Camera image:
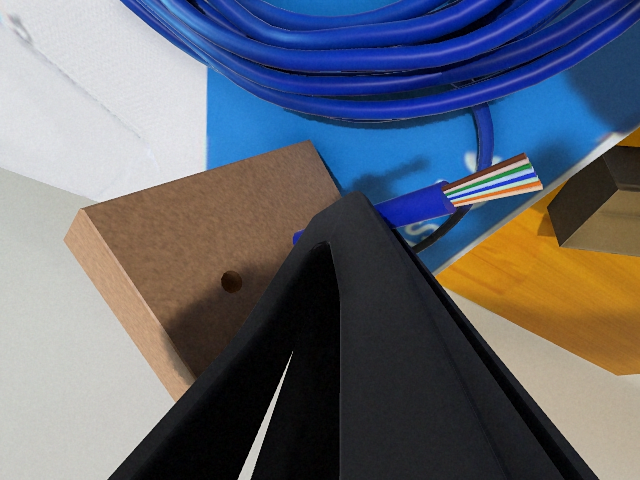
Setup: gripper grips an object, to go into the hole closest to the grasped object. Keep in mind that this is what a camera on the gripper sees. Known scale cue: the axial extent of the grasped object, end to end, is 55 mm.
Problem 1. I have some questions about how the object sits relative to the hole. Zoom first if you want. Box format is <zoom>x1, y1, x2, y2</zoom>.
<zoom>190, 200, 330, 340</zoom>
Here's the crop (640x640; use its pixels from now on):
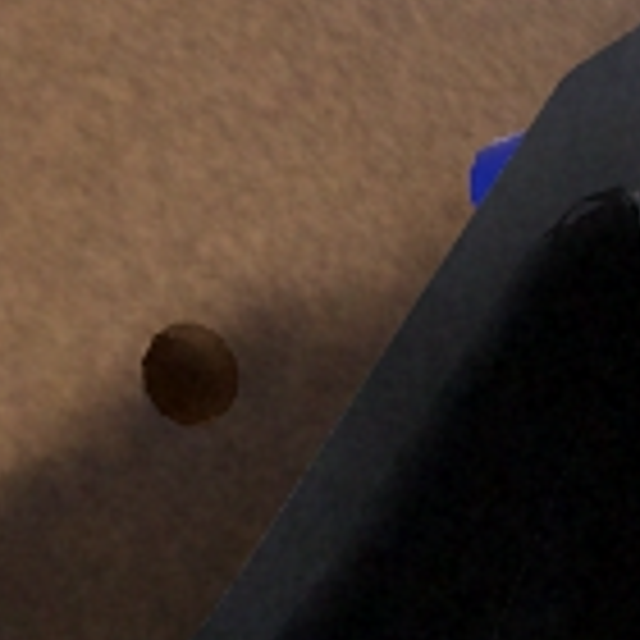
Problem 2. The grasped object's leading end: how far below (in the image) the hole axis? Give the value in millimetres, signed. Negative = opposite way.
-2.7
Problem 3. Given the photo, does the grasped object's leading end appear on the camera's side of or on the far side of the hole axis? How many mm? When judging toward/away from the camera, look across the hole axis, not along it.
3.1 mm to the far side
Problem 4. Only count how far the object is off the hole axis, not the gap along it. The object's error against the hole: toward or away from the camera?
Away
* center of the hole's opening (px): [191, 374]
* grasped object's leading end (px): [509, 189]
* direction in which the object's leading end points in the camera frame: [-0.66, 0.19, 0.72]
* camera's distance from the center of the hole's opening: 11.1 cm
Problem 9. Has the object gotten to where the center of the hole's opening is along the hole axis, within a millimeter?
no
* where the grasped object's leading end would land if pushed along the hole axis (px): [210, 326]
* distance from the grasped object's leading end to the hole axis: 4.1 mm
